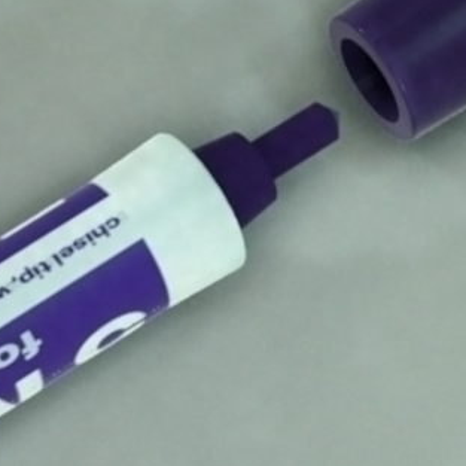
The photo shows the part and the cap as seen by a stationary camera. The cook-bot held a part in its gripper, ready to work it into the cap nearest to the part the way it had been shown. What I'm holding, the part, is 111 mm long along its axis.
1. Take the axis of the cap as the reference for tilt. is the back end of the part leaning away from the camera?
no

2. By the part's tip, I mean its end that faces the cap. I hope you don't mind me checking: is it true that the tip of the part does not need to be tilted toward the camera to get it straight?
No

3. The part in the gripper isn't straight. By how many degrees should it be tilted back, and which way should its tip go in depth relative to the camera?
4.0°, tip toward the camera

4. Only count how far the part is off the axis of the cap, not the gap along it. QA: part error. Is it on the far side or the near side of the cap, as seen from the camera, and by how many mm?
Near side, 2.5 mm

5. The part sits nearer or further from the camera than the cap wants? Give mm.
Nearer, 2.5 mm.

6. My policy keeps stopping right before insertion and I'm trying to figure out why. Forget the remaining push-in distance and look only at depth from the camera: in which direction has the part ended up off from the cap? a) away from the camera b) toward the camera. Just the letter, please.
b

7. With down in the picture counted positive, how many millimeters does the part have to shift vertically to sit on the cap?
-1.1 mm

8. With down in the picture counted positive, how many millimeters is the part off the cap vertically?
1.1 mm

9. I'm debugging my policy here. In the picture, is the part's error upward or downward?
Downward
